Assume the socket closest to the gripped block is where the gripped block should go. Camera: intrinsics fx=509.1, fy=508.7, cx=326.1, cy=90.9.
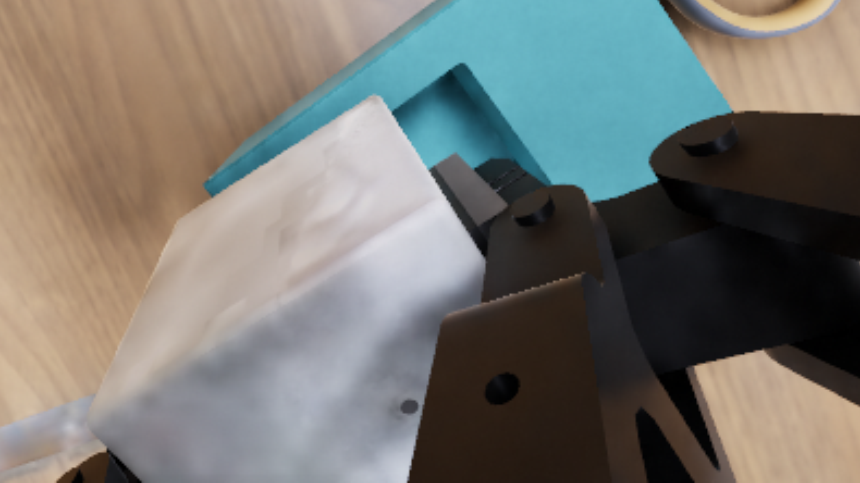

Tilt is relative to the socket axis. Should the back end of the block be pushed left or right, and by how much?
Left, 4°

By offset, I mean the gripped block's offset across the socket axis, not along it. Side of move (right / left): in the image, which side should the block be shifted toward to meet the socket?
Right

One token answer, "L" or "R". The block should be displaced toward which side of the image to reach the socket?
R

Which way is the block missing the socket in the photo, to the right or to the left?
It's missing it to the left.

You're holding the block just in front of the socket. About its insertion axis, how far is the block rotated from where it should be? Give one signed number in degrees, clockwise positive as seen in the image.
+4°

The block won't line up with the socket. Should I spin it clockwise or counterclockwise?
Spin it 4° counterclockwise.

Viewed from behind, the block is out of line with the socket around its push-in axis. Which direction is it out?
Clockwise

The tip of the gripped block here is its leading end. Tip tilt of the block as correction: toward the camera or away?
As correction, the tip should be tilted 8° away from the camera.
